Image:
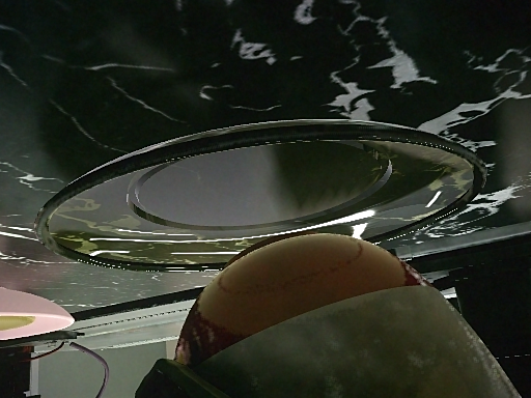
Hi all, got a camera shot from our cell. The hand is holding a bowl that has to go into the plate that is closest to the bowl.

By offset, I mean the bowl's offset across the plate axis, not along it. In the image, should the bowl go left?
Yes
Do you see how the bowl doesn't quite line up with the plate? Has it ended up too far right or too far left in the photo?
It's ended up too far right.
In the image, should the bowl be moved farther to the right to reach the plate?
No
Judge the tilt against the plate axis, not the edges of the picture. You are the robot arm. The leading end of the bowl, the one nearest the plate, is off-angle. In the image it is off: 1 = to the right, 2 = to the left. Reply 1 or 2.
2
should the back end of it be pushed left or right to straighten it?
left
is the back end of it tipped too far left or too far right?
right
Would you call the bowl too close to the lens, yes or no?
No
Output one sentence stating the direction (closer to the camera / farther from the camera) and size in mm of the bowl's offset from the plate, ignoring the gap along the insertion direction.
The bowl is 10 mm farther from the camera.
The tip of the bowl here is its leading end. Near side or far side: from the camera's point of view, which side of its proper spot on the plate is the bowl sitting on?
Far side
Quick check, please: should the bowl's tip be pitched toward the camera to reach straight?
Yes
